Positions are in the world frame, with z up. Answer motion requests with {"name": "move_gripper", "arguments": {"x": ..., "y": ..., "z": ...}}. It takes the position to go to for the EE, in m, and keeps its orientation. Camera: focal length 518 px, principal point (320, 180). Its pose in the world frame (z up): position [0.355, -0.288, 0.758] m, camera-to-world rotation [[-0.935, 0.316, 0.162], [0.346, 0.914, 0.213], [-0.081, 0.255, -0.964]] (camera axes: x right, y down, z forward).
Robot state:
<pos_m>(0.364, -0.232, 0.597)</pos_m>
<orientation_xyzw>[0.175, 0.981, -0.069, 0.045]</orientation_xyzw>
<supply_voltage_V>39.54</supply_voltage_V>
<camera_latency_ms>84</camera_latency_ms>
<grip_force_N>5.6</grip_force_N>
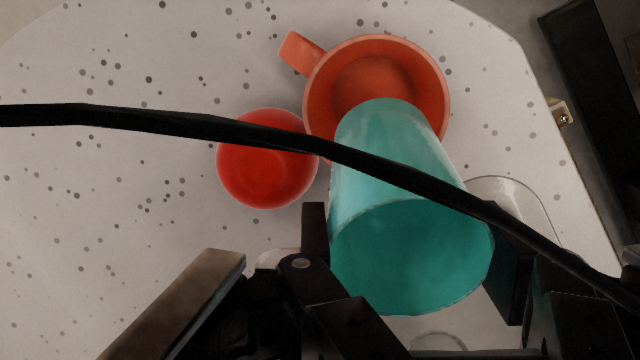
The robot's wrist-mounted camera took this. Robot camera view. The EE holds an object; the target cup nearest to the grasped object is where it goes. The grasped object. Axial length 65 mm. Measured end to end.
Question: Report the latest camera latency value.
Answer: 84 ms
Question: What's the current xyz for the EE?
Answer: (0.364, -0.232, 0.597)
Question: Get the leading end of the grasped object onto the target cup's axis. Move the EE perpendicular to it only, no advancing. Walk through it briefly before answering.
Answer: Now at (0.364, -0.232, 0.597)
Move by (-0.001, -0.011, 0.000)
x: 0.364 - 0.001 = 0.363
y: -0.232 - 0.011 = -0.243
z: 0.597 + 0.000 = 0.597
Final answer: {"name": "move_gripper", "arguments": {"x": 0.363, "y": -0.243, "z": 0.597}}
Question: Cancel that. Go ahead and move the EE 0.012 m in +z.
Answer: {"name": "move_gripper", "arguments": {"x": 0.364, "y": -0.232, "z": 0.609}}
